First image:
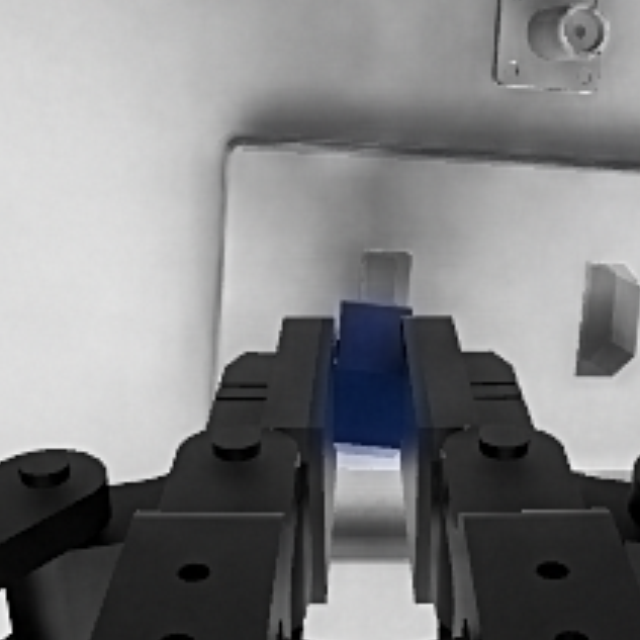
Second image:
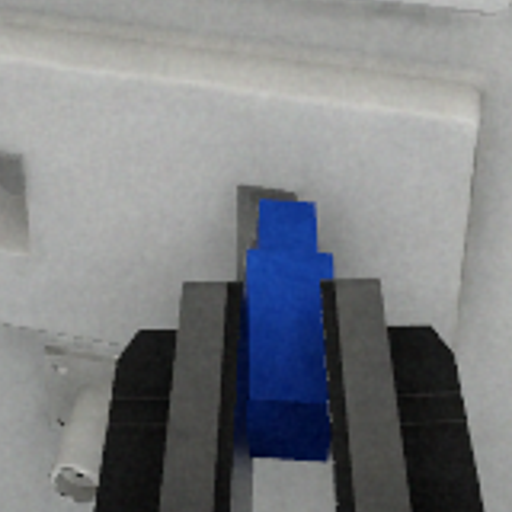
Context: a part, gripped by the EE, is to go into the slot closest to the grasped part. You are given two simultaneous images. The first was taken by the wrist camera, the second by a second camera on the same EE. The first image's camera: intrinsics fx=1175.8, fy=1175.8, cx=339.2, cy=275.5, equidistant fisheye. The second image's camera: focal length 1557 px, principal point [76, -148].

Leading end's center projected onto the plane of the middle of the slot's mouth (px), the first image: [359, 351]
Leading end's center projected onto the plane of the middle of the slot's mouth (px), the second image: [291, 214]
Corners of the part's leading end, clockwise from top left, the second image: [259, 199], [315, 202], [305, 309], [251, 306]
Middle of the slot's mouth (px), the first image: [383, 314]
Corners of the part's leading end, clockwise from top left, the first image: [351, 298], [397, 303], [383, 424], [338, 420]
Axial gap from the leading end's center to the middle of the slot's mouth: 7.2 mm
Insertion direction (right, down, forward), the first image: [-0.15, -0.17, 0.97]

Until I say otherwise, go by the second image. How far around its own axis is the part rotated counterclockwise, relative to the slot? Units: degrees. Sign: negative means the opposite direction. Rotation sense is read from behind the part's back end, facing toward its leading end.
-2

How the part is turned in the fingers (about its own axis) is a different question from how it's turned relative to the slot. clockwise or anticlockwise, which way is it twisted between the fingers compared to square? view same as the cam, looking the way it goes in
clockwise

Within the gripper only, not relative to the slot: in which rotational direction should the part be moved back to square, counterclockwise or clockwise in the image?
Counterclockwise
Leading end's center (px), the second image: [282, 255]
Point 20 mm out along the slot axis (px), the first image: [411, 343]
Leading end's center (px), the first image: [367, 362]

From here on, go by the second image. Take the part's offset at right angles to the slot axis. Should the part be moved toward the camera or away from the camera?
away from the camera

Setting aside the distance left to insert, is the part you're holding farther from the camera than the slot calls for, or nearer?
Nearer

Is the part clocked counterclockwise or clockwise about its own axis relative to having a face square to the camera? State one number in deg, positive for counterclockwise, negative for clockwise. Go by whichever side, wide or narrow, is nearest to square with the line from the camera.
-5

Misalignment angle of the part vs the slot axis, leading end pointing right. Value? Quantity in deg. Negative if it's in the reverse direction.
-10

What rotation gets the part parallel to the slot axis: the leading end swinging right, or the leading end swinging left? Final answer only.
Right
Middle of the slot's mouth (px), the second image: [265, 244]
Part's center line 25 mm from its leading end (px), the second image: [288, 425]

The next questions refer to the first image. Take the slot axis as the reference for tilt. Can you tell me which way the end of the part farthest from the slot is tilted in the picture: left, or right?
Left

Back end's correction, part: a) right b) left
a
